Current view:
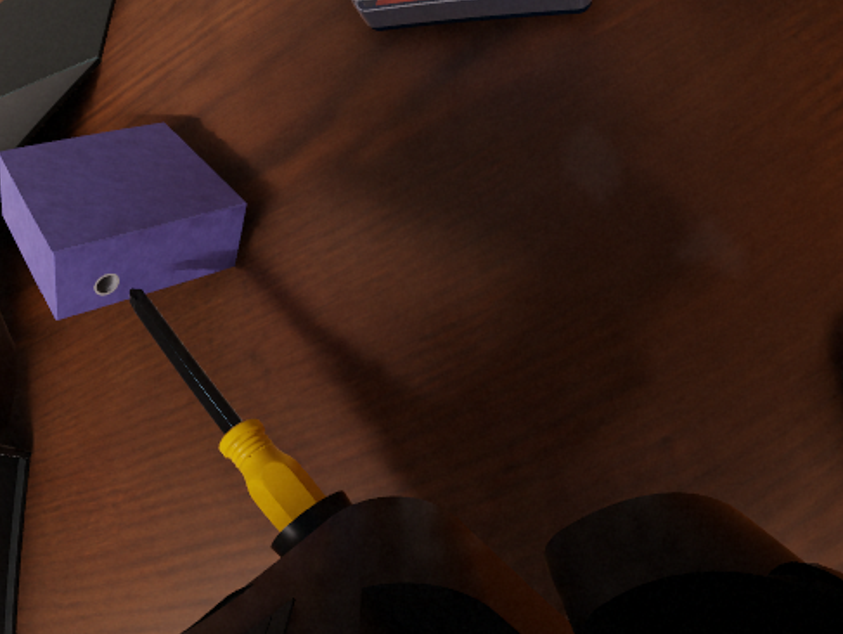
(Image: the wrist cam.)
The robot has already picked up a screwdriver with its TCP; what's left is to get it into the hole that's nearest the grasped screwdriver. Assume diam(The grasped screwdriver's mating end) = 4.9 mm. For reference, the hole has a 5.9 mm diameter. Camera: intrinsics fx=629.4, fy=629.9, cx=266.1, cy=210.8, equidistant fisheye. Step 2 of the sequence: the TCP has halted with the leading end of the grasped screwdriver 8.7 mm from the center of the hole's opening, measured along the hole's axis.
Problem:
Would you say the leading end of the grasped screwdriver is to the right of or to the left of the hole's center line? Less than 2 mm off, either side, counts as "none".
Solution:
Right
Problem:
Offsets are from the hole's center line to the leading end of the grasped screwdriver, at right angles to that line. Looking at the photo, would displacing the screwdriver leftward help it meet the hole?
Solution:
Yes
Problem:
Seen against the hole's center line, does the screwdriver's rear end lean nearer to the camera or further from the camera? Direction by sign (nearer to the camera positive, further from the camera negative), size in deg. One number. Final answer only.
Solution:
-2
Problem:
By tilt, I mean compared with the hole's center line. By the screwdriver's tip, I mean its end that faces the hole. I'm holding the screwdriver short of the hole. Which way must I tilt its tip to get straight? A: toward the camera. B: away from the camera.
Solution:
B
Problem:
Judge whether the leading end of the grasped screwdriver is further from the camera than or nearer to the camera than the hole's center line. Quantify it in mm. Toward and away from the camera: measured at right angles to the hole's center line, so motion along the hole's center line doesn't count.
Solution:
3.0 mm nearer
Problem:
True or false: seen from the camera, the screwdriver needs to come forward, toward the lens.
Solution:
False
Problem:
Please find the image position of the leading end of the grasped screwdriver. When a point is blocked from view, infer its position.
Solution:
(131, 290)
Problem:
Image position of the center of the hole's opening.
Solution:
(106, 284)
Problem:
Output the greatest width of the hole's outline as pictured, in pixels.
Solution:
22
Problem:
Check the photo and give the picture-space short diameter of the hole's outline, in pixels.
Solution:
15
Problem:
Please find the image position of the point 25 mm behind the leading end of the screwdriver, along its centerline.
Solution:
(182, 361)
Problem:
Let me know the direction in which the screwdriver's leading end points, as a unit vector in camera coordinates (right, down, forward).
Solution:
[-0.59, -0.57, 0.58]
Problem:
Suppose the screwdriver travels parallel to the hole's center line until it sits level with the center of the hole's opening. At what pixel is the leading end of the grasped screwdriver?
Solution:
(116, 268)
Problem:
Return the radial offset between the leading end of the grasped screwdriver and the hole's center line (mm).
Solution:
5.3
